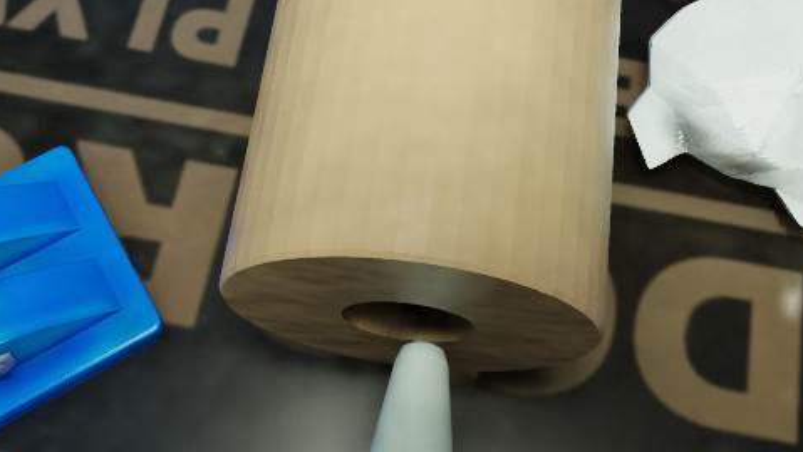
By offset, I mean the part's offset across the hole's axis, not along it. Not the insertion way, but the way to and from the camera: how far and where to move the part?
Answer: 7.7 mm closer to the camera
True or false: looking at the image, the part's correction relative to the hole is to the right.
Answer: False
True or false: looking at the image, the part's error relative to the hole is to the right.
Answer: True
